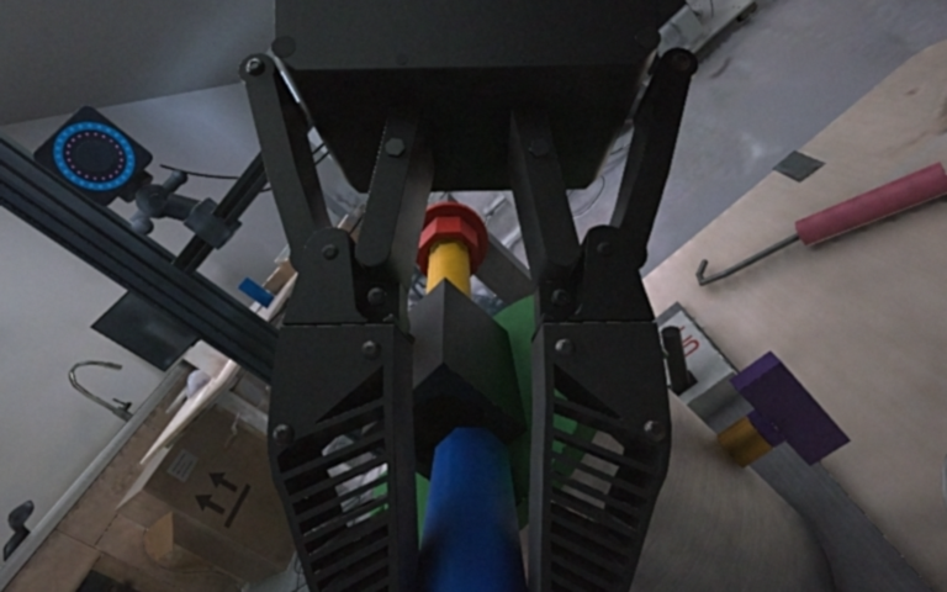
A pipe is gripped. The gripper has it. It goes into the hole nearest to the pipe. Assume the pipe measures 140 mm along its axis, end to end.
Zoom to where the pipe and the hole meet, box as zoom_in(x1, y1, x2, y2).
zoom_in(360, 312, 640, 592)
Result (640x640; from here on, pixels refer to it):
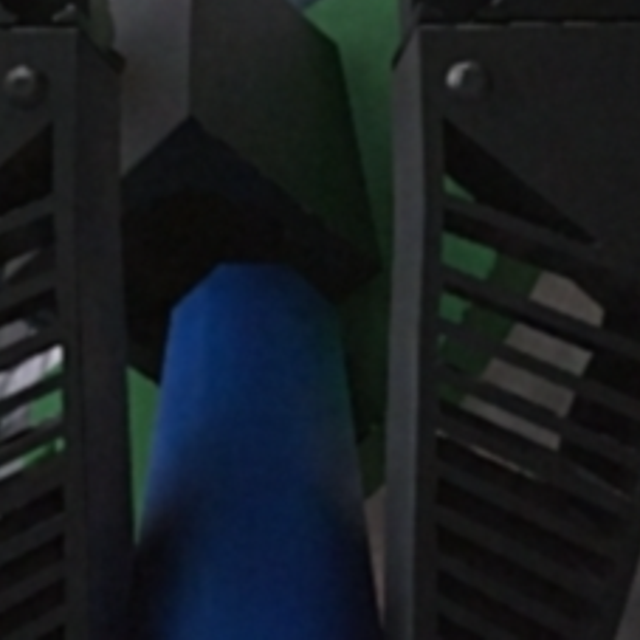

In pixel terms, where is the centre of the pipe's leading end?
[254, 335]

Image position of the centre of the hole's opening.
[194, 276]

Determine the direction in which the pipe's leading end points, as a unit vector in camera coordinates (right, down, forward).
[0.00, -0.16, 0.99]

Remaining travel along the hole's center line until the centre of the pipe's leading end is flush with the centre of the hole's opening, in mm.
7.1 mm

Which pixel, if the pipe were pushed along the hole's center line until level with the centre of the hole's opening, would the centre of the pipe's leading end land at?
[253, 300]

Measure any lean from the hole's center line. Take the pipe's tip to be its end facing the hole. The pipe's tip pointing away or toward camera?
away

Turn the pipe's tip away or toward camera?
toward

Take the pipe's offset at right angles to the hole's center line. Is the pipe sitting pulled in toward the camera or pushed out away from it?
Pushed out away from the camera, 4.5 mm.

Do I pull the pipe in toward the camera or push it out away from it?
Pull it in toward the camera, 4.5 mm.

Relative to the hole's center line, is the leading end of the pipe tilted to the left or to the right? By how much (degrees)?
2 deg right
